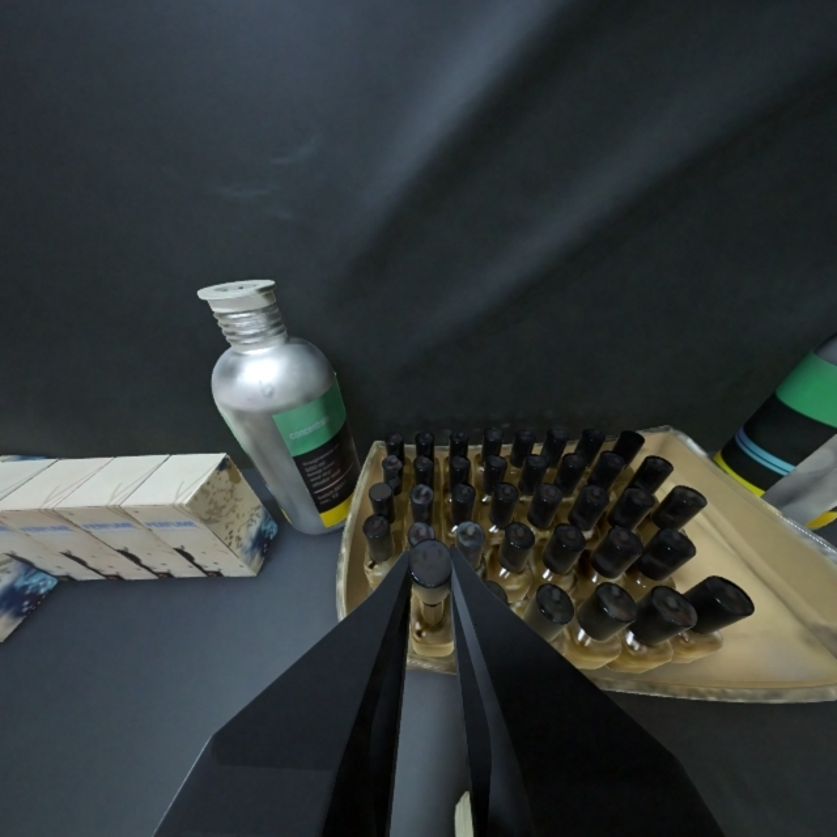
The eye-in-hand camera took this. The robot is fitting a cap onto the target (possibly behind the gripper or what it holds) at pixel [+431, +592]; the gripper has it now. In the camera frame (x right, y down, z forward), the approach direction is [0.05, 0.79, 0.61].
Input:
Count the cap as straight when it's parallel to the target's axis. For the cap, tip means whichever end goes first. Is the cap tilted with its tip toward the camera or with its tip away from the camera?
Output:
It's tilted 8° with its tip away from the camera.
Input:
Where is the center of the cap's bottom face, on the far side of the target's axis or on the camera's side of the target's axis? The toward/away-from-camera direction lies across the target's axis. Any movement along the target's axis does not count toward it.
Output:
Camera's side
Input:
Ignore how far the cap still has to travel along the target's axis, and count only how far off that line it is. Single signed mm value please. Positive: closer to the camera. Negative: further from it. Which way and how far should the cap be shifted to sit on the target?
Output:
-2.6
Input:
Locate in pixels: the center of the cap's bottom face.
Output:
(431, 582)
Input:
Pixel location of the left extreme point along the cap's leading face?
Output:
(412, 582)
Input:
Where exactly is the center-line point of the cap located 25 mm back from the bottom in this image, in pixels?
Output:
(430, 565)
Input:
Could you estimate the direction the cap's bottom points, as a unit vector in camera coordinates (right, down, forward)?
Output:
[0.05, 0.70, 0.71]
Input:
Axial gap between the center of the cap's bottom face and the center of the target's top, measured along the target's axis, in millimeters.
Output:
18.9 mm
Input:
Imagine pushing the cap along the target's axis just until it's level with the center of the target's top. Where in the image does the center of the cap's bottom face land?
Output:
(432, 599)
